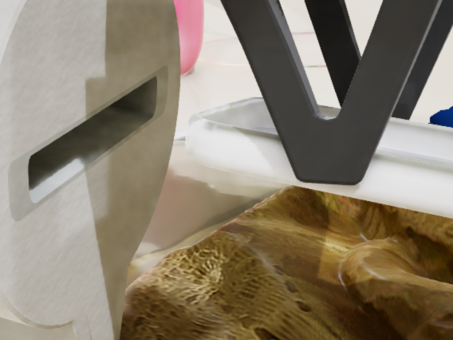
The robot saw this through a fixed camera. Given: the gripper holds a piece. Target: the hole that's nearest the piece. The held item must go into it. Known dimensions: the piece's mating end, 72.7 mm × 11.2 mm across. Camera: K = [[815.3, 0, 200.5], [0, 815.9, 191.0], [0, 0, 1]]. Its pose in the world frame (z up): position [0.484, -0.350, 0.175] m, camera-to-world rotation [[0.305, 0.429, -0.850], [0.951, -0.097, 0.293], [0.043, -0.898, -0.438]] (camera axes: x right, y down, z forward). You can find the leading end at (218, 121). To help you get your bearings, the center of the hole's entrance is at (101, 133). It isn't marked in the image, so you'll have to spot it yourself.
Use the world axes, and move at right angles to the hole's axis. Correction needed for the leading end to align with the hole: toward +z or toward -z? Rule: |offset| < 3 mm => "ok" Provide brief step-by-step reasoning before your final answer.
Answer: Move toward the bottom of the picture ≈ 9.5 mm, along [0.30, -0.26, -0.92]
Move further from the camera ≈ -4.6 mm, along [-0.70, 0.59, -0.40]
z: 9.5 × -0.92 + -4.6 × -0.4 = -6.9 mm
=> -z

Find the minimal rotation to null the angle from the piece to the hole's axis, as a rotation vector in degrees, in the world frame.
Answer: [0, 0, -1]

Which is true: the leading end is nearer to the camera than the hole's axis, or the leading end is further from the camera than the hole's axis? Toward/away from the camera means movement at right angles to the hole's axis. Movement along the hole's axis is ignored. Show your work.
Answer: Leading end at (218, 121), hole at (101, 133)
Gap along the axis ≈ 32.9 mm
Pushed straight in, it lands at (114, 102)
Its miss has a component of 7.1 px further from the camera
Scale that way ≈ 1.54 px/mm
Offset = 7.1 / 1.54 = 4.6 mm
=> Further

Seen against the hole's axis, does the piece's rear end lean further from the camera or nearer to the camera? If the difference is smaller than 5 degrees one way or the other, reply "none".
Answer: none

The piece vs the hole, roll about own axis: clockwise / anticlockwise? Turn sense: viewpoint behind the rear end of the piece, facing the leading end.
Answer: Clockwise

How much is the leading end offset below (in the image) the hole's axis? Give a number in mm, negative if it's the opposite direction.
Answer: -9.5

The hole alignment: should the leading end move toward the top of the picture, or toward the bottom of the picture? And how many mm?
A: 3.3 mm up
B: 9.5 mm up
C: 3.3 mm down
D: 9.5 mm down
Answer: D

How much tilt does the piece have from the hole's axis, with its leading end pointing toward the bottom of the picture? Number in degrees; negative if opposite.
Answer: 0

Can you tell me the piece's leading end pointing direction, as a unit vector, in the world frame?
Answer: [-0.63, -0.77, 0.01]

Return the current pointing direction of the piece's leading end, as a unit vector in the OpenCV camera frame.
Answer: [-0.93, -0.20, 0.31]

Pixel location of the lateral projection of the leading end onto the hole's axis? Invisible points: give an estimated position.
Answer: (206, 154)
